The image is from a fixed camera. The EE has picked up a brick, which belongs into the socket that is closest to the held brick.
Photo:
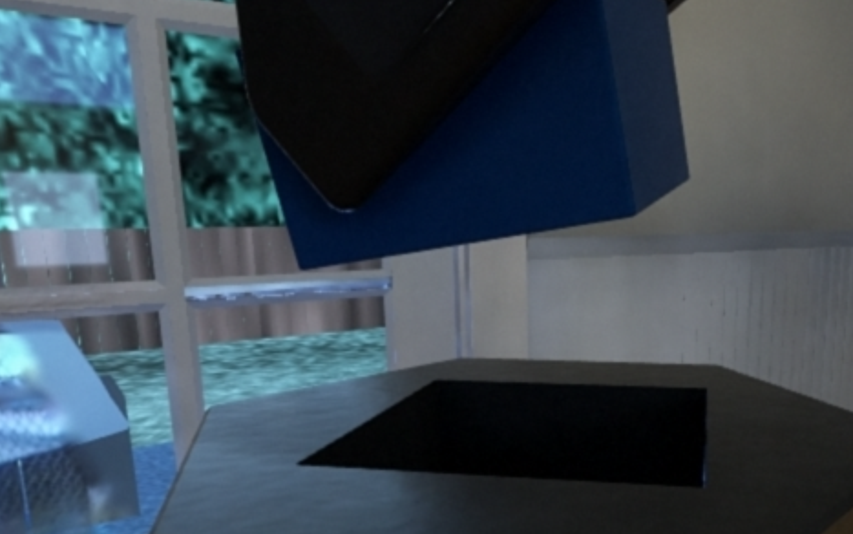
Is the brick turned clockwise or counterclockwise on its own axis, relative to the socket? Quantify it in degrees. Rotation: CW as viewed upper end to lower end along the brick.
clockwise, 7°
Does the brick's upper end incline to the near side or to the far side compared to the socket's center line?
near side
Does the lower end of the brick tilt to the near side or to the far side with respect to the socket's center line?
far side
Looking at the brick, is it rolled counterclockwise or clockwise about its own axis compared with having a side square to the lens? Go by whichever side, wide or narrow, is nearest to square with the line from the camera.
clockwise
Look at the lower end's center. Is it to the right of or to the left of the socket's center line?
left
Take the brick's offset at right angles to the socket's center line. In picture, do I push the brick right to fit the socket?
Yes
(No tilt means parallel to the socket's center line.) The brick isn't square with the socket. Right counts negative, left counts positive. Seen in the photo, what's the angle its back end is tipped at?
11°
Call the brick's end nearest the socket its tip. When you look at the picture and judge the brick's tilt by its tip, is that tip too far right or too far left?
The tip is too far right.
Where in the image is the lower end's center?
[517, 220]
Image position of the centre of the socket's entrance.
[536, 419]
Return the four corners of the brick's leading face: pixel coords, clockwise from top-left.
[298, 271], [447, 221], [690, 179], [634, 217]
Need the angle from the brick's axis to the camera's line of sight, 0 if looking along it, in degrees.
86°
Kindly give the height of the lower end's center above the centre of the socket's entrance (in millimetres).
21.2 mm
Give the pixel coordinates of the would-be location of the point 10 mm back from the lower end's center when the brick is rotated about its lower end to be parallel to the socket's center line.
[515, 119]
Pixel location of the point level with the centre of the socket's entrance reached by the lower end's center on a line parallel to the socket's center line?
[521, 416]
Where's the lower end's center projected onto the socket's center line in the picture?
[534, 220]
